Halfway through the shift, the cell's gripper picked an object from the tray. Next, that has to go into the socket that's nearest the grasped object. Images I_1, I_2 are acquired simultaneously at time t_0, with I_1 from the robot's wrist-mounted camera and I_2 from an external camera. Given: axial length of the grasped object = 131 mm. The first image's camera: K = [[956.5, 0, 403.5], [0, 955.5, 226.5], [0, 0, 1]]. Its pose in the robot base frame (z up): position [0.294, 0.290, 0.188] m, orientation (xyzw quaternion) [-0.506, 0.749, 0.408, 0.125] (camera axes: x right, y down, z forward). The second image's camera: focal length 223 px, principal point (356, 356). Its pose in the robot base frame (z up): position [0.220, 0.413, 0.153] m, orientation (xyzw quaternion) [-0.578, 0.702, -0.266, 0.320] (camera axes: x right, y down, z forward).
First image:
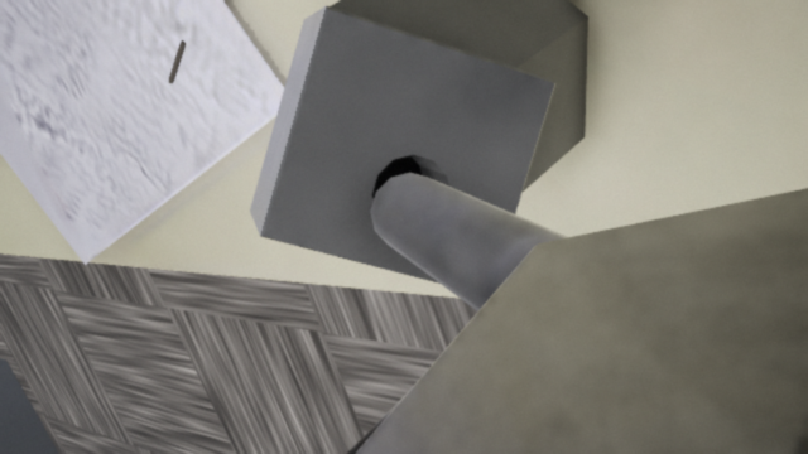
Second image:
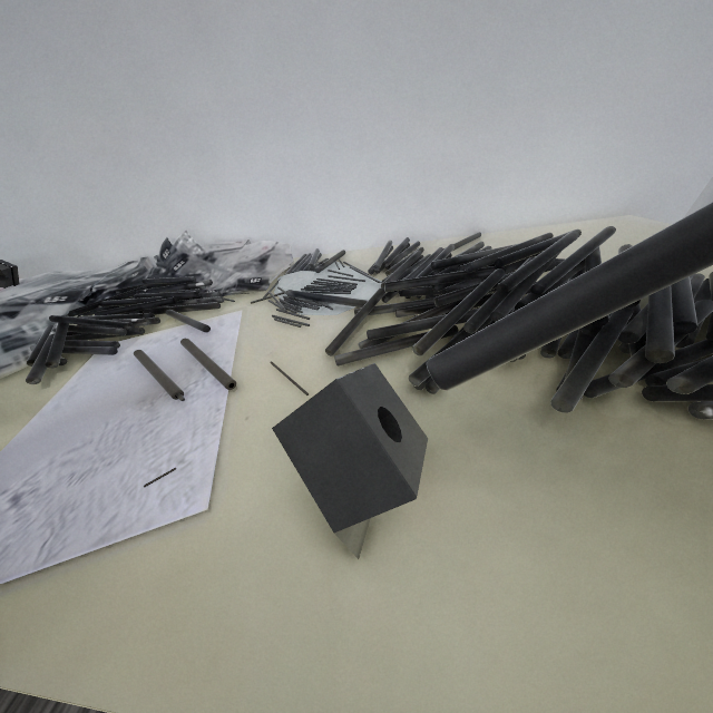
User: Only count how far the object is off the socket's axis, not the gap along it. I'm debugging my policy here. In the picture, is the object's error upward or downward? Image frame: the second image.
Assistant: Upward
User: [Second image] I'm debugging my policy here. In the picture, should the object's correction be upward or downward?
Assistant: Downward
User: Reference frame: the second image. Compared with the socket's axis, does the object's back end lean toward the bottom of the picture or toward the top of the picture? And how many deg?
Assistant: Down, 5 deg
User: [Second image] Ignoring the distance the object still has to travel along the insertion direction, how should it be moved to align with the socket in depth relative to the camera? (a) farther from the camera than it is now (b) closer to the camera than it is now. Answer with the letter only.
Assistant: a
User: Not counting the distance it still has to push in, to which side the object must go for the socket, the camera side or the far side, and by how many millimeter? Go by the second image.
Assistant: To the far side, 2.1 mm.
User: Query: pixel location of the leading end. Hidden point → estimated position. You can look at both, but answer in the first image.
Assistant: (405, 209)
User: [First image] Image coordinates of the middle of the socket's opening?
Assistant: (412, 195)
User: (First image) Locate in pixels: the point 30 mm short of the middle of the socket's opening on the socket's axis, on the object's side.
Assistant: (459, 219)
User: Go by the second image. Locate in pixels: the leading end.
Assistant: (433, 376)
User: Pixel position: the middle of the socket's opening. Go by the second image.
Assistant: (390, 423)
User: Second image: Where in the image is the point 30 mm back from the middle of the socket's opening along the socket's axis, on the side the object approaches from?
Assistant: (469, 377)
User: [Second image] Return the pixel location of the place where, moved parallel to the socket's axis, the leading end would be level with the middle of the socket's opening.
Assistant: (379, 410)
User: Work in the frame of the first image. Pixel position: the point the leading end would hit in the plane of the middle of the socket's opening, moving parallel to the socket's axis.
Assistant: (377, 193)
